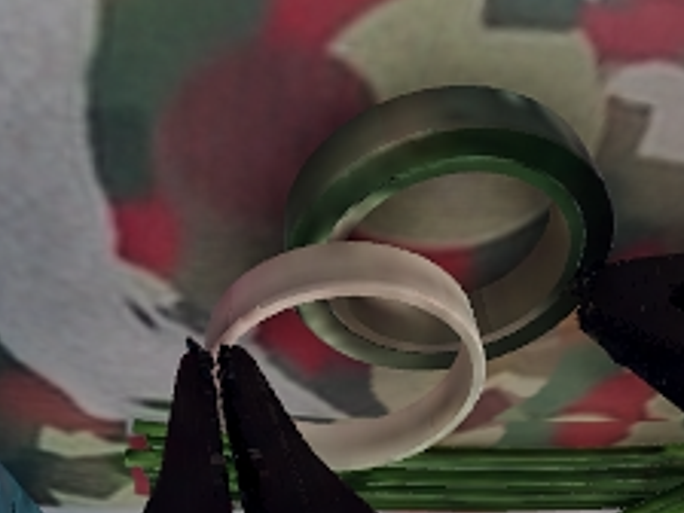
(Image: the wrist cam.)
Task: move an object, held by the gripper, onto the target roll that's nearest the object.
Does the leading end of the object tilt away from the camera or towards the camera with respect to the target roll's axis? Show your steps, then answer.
If it were straight, the object would be seen about 50° from end-on
It's seen about 46° from end-on
Its rear end leans 50 - 46 = 4° towards the camera, so its leading end points away from the camera
Answer: away
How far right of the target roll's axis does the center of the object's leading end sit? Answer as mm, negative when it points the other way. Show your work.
Leading end at (341, 347), target roll at (456, 267)
Gap along the axis ≈ 9.0 mm
Pushed straight on, it lands at (337, 311)
Its miss has a component of 125.0 px left
Scale that way ≈ 5.34 px/mm
Offset = 125.0 / 5.34 = 23.4 mm
Answer: -23.4
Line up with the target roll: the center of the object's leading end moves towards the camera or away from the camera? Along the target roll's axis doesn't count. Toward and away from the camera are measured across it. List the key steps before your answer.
Leading end at (341, 347), target roll at (456, 267)
Gap along the axis ≈ 9.0 mm
Pushed straight on, it lands at (337, 311)
Its miss has a component of 21.8 px away from the camera
Scale that way ≈ 3.64 px/mm
Offset = 21.8 / 3.64 = 6.0 mm
Answer: towards
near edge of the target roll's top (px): (440, 128)
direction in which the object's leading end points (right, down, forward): [-0.05, -0.57, 0.82]
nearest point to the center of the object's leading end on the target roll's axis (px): (465, 302)
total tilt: 4°
